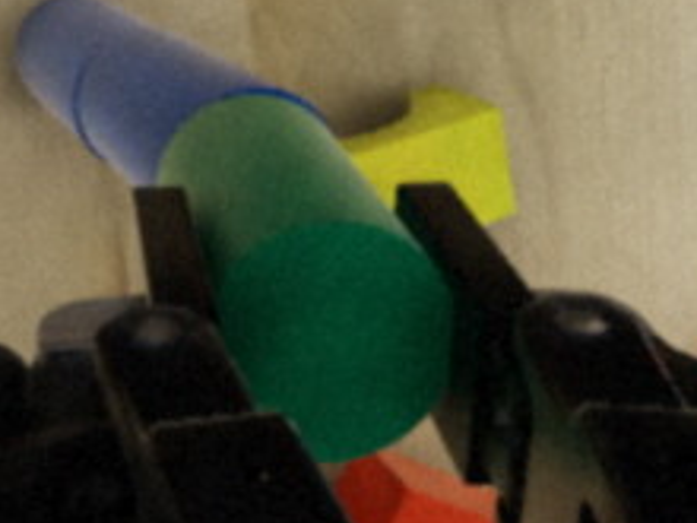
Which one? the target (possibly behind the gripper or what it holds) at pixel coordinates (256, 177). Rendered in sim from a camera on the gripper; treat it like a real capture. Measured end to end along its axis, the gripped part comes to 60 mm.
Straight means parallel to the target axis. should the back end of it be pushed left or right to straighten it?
right

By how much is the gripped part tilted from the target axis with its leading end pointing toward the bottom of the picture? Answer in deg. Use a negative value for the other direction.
-1.1

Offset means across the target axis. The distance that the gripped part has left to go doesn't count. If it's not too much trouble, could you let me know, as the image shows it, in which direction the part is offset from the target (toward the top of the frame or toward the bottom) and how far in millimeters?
Toward the top of the frame, 0.9 mm

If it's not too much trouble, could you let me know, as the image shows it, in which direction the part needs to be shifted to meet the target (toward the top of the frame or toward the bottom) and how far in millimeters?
Toward the bottom of the frame, 0.9 mm

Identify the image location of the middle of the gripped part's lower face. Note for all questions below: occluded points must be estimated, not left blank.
[250, 184]

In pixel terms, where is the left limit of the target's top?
[168, 184]

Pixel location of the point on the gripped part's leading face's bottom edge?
[248, 273]

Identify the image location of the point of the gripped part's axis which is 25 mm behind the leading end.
[277, 240]

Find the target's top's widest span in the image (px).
183

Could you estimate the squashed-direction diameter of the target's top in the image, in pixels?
162

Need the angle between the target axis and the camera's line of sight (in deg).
27.4

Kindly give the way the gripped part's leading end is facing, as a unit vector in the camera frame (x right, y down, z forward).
[-0.06, -0.25, 0.97]

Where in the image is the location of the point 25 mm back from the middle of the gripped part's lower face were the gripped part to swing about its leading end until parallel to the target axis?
[317, 234]

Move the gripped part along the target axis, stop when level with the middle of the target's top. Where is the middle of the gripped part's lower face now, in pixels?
[235, 173]
